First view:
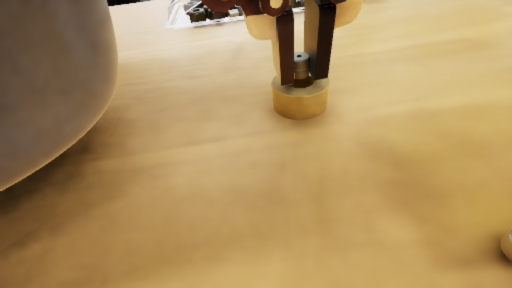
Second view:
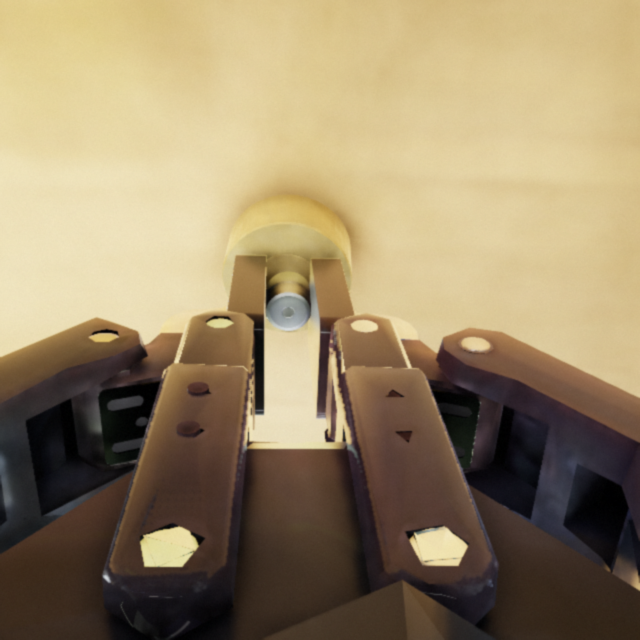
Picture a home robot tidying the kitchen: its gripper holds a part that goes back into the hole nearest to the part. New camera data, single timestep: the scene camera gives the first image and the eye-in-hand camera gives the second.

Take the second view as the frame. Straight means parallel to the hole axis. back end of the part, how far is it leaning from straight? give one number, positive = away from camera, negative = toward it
-5°

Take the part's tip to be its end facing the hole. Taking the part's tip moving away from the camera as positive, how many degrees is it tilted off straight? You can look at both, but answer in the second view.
5°
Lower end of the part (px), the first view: (299, 74)
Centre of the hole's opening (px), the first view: (300, 80)
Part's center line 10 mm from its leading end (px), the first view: (299, 56)
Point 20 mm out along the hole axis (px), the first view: (301, 44)
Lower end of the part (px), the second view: (288, 290)
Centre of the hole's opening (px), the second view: (286, 281)
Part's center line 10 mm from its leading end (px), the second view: (288, 311)
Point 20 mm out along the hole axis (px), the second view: (282, 330)
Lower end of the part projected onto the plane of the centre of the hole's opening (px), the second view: (289, 281)
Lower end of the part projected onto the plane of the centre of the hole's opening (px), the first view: (299, 81)
